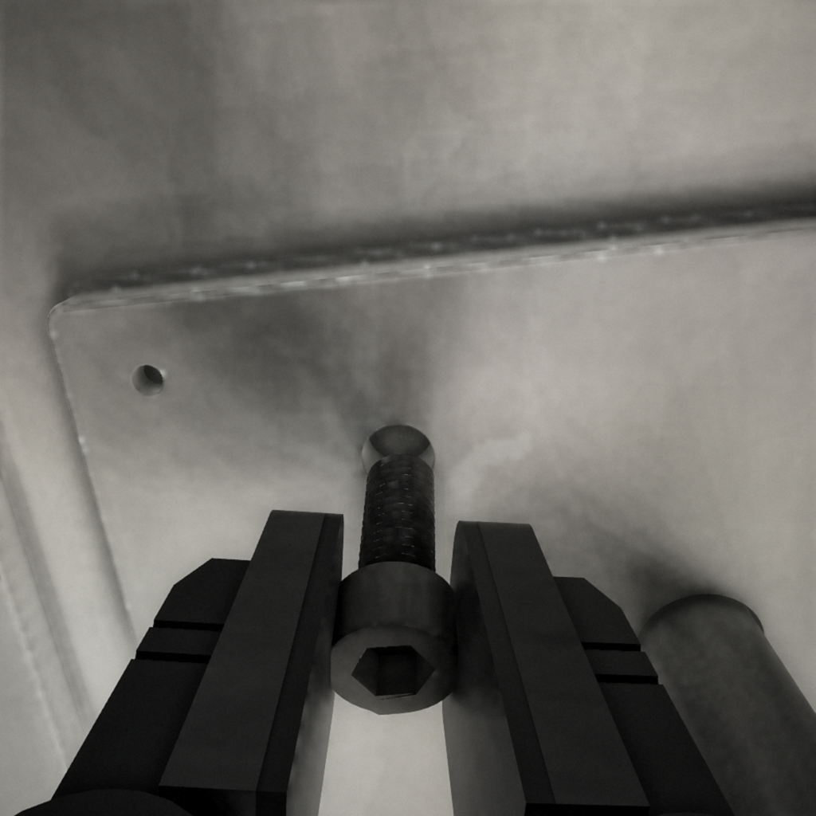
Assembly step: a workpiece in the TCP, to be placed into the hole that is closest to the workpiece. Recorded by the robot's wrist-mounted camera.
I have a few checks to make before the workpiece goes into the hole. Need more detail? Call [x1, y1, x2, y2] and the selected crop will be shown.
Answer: [280, 390, 600, 710]
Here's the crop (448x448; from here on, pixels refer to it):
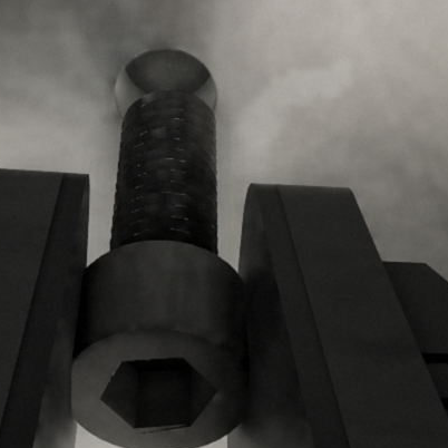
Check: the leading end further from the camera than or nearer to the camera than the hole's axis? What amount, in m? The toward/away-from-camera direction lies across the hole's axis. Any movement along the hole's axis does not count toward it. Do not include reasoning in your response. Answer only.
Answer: 0.0017 m further
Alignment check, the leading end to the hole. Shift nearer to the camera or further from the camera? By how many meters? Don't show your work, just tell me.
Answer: 0.0017 m nearer
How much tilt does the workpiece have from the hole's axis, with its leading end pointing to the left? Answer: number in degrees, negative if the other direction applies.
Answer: 1.2
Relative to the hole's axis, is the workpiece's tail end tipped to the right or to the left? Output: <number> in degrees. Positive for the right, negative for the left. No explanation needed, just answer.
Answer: 1.2
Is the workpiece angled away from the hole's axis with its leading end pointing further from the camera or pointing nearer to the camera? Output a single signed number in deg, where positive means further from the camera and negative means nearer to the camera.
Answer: -12.3
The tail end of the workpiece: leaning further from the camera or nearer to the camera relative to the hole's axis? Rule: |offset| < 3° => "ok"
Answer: further
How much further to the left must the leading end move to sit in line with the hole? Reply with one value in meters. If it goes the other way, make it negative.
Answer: 0.0005
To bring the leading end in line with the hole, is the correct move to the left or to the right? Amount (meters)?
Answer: 0.0005 m left
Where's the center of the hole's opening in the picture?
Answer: (165, 96)
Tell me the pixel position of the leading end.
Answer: (169, 125)
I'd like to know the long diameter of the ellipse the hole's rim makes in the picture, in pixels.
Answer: 100
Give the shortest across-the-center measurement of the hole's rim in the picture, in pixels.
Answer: 91
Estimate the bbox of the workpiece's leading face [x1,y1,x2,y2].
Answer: [122, 87, 215, 161]
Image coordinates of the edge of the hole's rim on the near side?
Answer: (169, 49)
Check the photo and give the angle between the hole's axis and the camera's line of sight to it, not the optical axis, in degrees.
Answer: 24.6
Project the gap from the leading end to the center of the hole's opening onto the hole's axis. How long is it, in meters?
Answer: 0.0022 m
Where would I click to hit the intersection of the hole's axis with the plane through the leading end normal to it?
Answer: (164, 106)
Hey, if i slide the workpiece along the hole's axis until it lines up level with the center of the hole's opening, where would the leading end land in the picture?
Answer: (169, 114)
